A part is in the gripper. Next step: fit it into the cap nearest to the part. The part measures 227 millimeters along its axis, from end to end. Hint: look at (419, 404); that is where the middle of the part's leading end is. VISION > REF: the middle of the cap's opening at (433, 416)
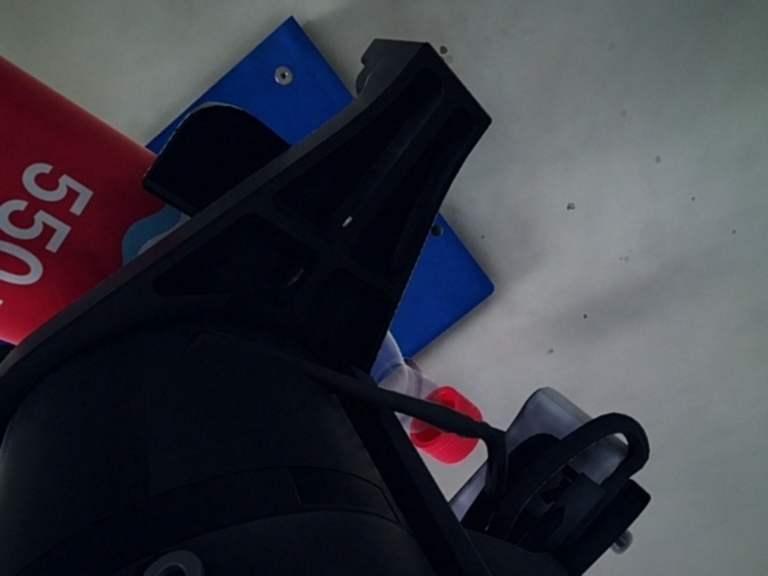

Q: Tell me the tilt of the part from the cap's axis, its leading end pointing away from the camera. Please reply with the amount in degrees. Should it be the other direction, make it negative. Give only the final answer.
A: 14
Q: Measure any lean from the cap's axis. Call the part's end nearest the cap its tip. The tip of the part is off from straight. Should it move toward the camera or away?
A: toward
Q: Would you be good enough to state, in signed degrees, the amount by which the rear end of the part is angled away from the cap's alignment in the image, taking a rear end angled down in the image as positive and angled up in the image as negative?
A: +7°
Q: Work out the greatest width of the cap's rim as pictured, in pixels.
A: 57 px
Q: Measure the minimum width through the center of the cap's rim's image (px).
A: 32 px
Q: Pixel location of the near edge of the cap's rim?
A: (447, 426)
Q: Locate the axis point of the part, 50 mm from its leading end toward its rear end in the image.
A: (336, 364)
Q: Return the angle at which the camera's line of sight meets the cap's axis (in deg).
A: 57°
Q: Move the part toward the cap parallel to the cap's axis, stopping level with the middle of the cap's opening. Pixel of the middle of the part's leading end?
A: (435, 416)
